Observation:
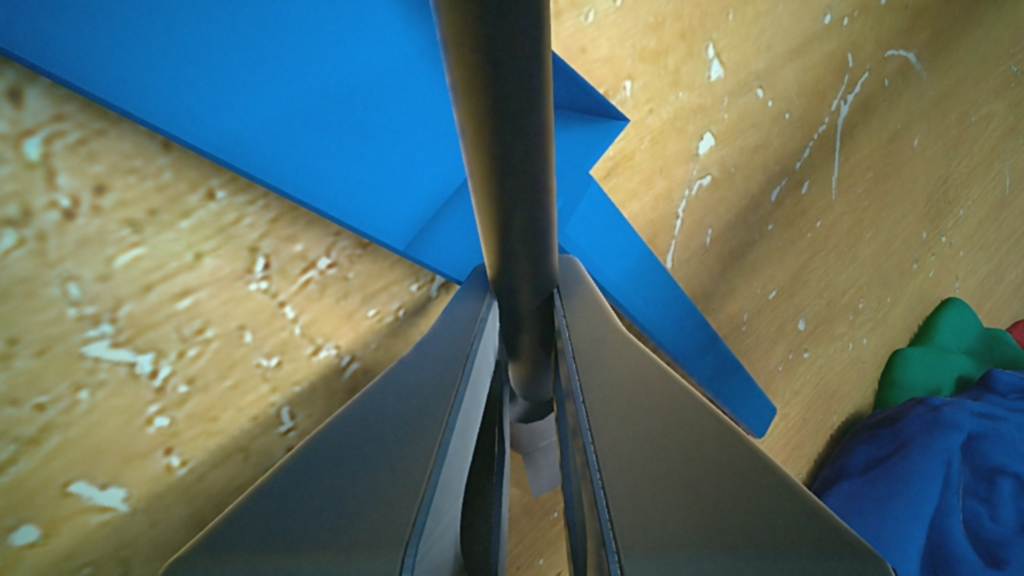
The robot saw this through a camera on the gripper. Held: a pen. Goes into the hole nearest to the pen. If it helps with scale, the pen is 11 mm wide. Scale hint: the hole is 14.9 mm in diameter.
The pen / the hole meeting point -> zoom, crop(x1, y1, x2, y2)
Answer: crop(390, 210, 650, 470)
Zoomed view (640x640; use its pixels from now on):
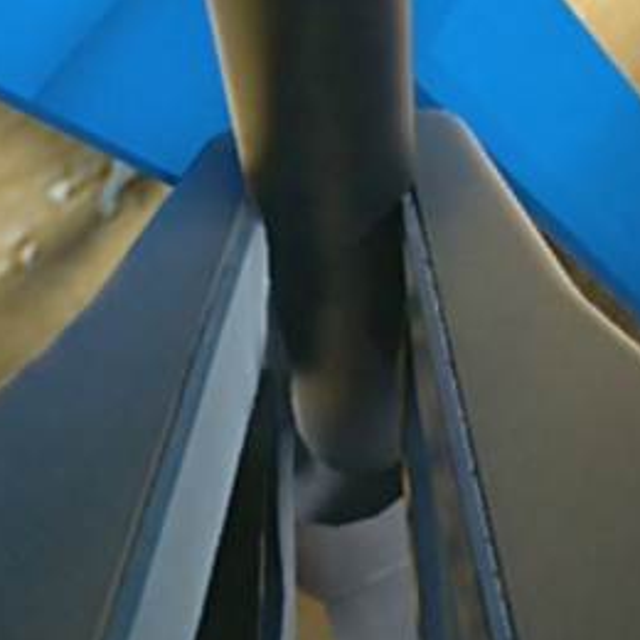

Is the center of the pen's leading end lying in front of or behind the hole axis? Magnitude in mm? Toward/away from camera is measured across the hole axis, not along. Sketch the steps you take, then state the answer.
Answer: Leading end at (360, 419), hole at (338, 454)
Gap along the axis ≈ 2.0 mm
Pushed straight in, it lands at (363, 432)
Its miss has a component of 15.8 px away from the viewer
Scale that way ≈ 9.18 px/mm
Offset = 15.8 / 9.18 = 1.7 mm
=> behind, 1.7 mm

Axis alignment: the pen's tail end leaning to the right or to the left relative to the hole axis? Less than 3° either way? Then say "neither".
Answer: neither

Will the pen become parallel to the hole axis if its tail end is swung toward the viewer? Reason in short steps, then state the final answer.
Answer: If it were straight, the pen would be seen about 38° from end-on
It's seen about 22° from end-on
Its tail end leans 38 - 22 = 16° toward the viewer, so its leading end points away from the viewer
=> no
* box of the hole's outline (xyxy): [255, 387, 422, 525]
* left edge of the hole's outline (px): (254, 472)
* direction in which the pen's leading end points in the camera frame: [0.08, 0.50, 0.86]
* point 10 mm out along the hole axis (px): (322, 381)
